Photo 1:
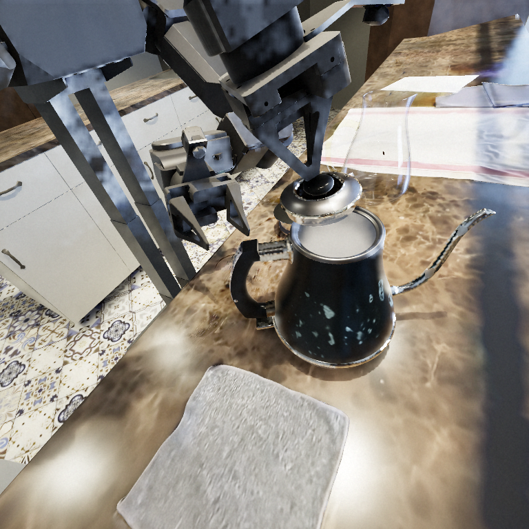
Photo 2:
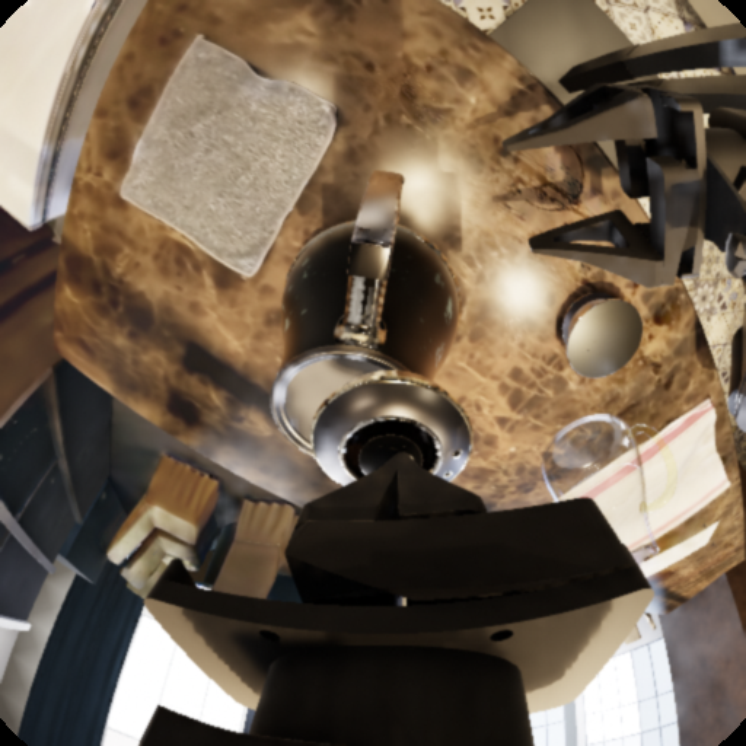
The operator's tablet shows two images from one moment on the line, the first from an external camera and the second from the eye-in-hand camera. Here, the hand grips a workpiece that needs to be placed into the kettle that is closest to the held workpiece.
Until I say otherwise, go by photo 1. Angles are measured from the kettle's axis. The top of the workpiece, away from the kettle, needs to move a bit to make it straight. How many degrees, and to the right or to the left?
6° to the right

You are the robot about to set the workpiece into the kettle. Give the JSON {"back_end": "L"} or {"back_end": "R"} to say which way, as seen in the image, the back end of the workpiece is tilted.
{"back_end": "L"}

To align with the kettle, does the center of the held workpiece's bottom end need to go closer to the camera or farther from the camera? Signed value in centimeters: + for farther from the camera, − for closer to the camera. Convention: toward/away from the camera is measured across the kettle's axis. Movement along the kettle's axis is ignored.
-2.1

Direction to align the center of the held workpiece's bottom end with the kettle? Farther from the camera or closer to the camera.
closer

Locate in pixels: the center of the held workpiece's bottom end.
(320, 205)

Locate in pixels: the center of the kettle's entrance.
(335, 228)

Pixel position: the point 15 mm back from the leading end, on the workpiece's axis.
(319, 192)

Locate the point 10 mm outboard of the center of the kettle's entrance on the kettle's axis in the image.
(336, 219)

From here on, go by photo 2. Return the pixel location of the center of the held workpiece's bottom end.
(392, 428)

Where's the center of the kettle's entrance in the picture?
(347, 418)

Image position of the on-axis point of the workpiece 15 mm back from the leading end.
(391, 447)

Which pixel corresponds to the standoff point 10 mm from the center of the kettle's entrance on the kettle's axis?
(345, 431)

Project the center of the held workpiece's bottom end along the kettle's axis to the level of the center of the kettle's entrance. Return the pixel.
(393, 411)

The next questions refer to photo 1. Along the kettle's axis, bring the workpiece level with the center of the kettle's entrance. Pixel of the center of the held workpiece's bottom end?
(320, 215)

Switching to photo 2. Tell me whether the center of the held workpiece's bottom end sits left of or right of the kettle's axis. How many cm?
2.4 cm right

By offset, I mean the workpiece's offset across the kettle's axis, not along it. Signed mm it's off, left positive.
-24 mm
